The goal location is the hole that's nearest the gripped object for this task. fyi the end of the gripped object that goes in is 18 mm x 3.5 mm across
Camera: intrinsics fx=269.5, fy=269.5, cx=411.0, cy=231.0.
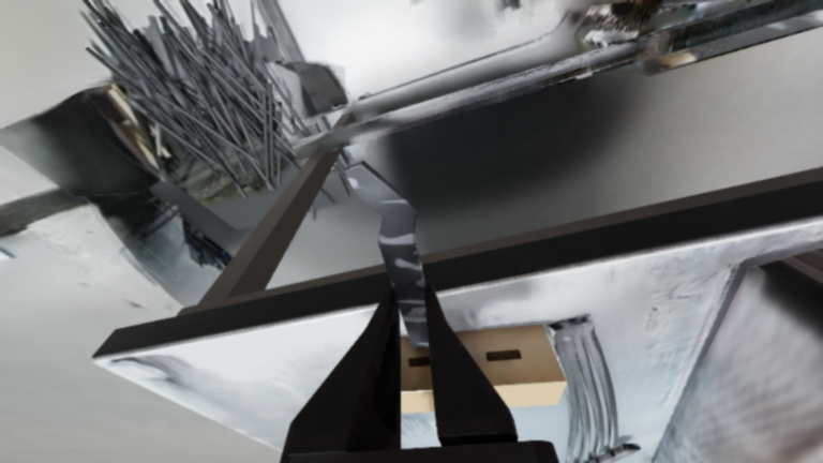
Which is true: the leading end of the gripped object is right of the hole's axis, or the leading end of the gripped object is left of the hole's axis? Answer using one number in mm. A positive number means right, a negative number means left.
3.1
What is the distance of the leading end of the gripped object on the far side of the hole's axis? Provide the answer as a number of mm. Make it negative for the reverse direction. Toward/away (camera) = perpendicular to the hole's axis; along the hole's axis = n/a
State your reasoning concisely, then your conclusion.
Leading end at (425, 345), hole at (424, 361)
Gap along the axis ≈ 0.8 mm
Pushed straight in, it lands at (425, 346)
Its miss has a component of 14.4 px farther from the camera
Scale that way ≈ 1.52 px/mm
Offset = 14.4 / 1.52 = 9.5 mm
So: 9.5
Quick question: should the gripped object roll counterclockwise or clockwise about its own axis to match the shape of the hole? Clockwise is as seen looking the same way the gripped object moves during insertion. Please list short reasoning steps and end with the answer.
Across its leading end, its midline runs from (412, 344) to (439, 346)
Matched to the hole, that would run from (411, 346) to (439, 344)
So it's rolled about 8° clockwise
So: Counterclockwise
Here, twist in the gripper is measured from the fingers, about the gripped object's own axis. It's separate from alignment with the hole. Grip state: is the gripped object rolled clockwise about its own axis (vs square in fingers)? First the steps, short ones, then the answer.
Across its leading end, its midline runs from (412, 344) to (439, 346)
Square in the fingers, that would run from (411, 346) to (439, 344)
So it's rolled about 9° clockwise
So: Yes
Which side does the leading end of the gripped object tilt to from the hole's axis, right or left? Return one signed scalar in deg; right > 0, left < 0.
1
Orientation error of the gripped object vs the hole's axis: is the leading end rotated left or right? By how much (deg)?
Right, 1 degree
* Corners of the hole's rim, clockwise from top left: (408, 358), (440, 355), (441, 364), (408, 367)
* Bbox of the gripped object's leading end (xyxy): [411, 342, 439, 348]
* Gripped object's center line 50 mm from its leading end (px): (411, 296)
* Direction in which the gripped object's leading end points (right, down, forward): [0.18, 0.78, 0.60]
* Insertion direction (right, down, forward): [0.16, 0.78, 0.60]
